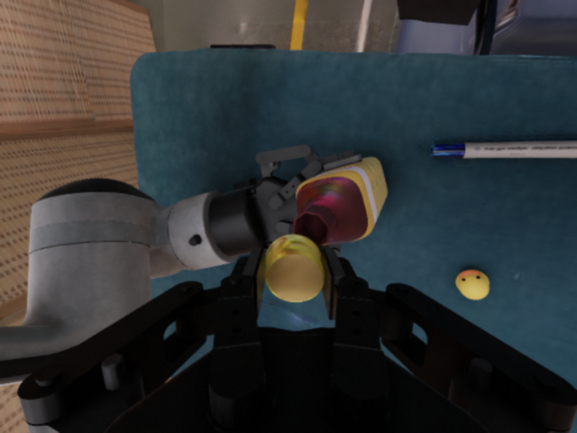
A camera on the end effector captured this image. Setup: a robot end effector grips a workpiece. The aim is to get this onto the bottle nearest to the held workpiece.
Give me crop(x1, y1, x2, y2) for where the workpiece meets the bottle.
crop(230, 190, 370, 330)
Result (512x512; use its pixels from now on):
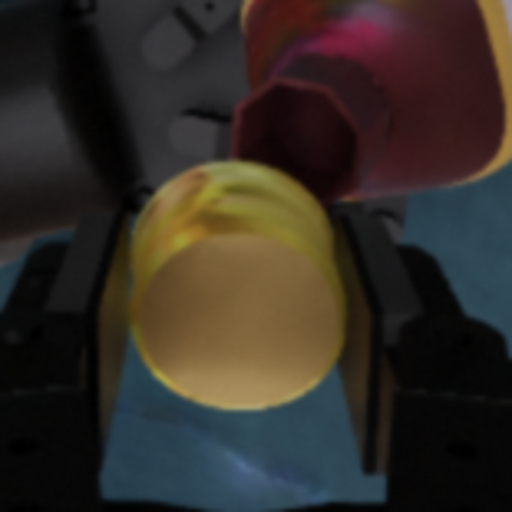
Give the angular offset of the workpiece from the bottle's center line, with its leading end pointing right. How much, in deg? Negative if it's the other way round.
-23
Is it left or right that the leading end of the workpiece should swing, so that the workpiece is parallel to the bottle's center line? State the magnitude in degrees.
Right, 23°
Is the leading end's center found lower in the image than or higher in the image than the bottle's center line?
Lower
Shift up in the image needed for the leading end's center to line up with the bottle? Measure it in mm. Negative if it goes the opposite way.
9
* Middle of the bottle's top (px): (295, 146)
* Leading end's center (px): (232, 253)
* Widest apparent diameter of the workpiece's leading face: 203 px
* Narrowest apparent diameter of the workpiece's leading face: 181 px
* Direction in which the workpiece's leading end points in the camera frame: [0.00, -0.28, 0.96]
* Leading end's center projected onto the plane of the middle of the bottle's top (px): (294, 188)
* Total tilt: 23°
